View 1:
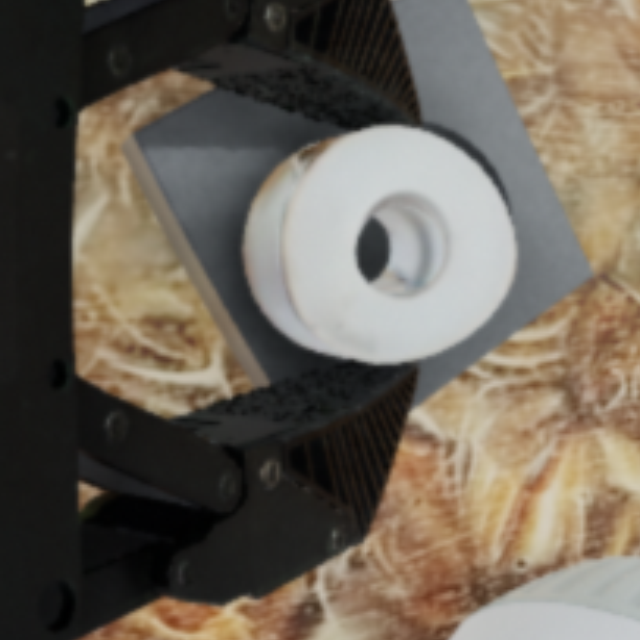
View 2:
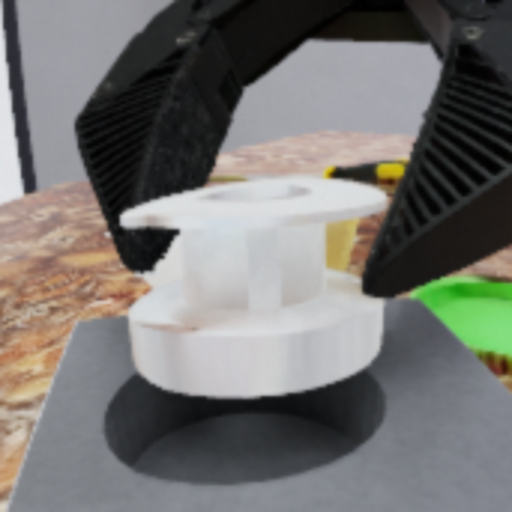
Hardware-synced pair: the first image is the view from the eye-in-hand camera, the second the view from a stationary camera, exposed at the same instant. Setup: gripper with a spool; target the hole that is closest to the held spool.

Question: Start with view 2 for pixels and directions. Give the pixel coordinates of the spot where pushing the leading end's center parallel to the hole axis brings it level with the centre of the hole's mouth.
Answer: [253, 354]

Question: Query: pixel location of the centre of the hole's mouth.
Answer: [239, 398]

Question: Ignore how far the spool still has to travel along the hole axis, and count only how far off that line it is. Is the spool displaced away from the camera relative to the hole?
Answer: Yes

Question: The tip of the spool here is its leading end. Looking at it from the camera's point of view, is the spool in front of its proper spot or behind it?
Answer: behind

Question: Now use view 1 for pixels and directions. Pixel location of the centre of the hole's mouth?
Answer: [418, 227]

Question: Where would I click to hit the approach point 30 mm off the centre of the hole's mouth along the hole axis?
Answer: [473, 225]

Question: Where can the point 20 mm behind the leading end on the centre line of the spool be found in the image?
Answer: [385, 250]

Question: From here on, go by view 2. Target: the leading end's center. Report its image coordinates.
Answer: [252, 337]

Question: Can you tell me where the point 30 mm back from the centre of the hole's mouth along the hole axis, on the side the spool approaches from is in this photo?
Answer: [231, 239]

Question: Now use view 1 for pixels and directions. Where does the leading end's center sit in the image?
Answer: [354, 250]

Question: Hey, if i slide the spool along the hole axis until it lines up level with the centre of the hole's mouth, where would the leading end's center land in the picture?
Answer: [348, 250]

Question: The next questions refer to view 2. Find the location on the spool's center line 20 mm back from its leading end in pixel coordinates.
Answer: [249, 245]
